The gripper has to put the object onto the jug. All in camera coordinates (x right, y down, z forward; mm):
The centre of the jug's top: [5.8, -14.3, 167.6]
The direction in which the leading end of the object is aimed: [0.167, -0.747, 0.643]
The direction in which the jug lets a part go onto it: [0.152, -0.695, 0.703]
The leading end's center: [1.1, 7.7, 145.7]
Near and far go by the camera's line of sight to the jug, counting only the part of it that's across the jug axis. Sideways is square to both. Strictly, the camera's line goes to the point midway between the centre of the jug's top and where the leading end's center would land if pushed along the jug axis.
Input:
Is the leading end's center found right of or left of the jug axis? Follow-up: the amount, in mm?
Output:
0.1 mm right
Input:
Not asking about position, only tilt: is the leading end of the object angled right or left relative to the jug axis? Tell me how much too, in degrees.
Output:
0°
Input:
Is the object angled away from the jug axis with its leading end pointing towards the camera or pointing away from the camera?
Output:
Towards
